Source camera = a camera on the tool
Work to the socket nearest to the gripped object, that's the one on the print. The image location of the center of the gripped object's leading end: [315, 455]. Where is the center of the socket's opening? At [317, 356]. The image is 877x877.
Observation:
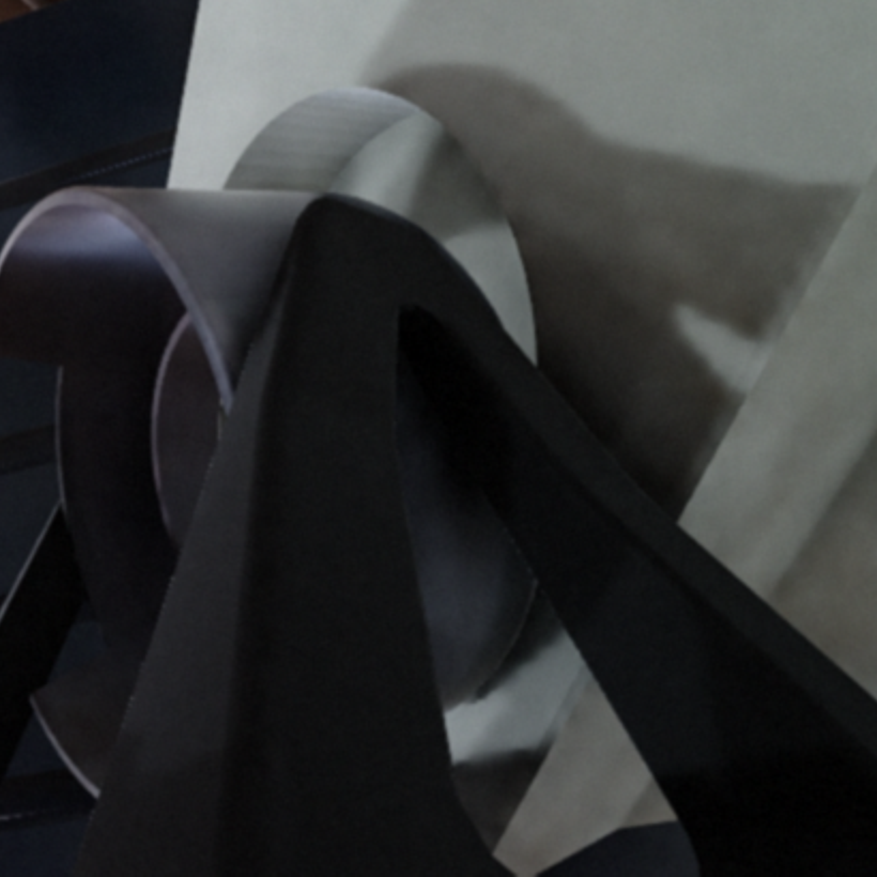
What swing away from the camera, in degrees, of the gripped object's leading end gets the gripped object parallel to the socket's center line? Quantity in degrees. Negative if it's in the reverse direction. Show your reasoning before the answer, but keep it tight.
If it were straight, the gripped object would be seen about 53° from end-on
It's seen about 49° from end-on
Its tail end leans 53 - 49 = 4° closer to the camera, so its leading end points farther from the camera
So: -4
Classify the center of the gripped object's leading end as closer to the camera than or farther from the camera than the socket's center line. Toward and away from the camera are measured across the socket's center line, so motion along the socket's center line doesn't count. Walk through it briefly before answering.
Leading end at [315, 455], socket at [317, 356]
Gap along the axis ≈ 3.8 mm
Pushed straight in, it lands at [336, 452]
Its miss has a component of 8.0 px closer to the camera
Scale that way ≈ 4.39 px/mm
Offset = 8.0 / 4.39 = 1.8 mm
So: Closer
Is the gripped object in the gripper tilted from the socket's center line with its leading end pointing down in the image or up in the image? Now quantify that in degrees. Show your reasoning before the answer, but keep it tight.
Leading end at [315, 455]
30 mm back along its center line: [125, 489]
If it were straight, that would be at [117, 484]
The difference has a component of 4.4 px down in the image
At about 8.42 px/mm, that's 4.4 / 8.42 = 0.5 mm
Its tail end leans asin(0.5 / 30) = 1° that way, so its leading end points up in the image
So: 1° up
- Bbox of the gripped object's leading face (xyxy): [177, 194, 547, 724]
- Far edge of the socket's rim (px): [194, 380]
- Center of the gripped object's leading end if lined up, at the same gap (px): [296, 358]
